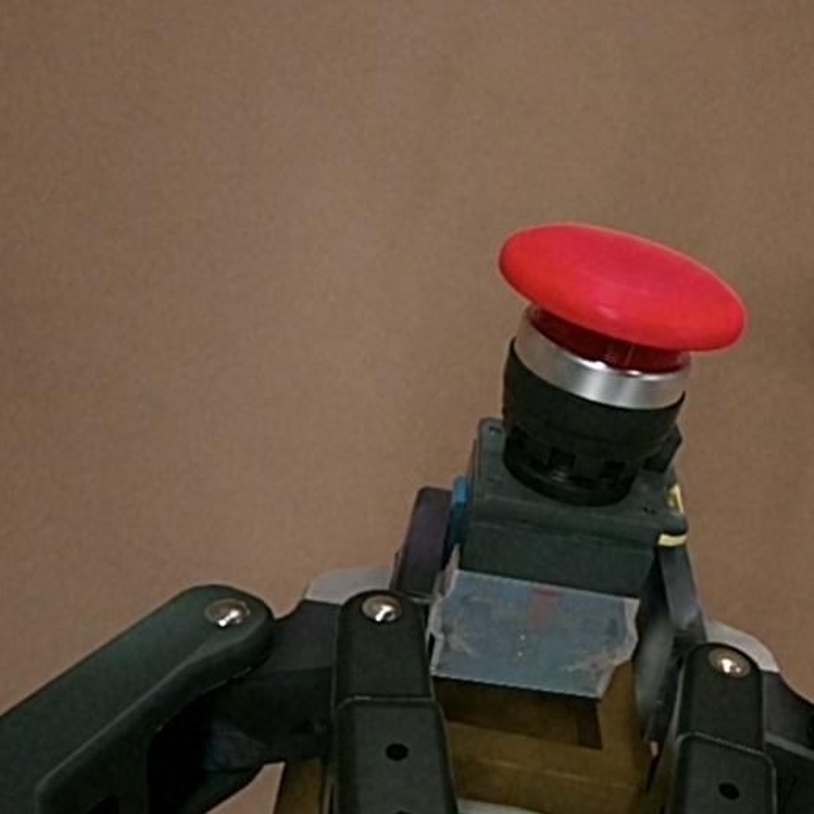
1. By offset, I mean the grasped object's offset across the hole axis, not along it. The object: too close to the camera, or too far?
Too far
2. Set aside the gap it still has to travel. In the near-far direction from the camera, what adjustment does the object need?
Move it nearer the camera.
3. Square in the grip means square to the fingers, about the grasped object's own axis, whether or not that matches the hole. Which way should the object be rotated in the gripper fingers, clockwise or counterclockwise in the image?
Clockwise
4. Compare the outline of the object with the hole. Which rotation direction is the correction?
Clockwise
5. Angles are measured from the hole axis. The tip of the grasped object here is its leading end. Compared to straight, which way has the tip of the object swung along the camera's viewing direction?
Away from the camera
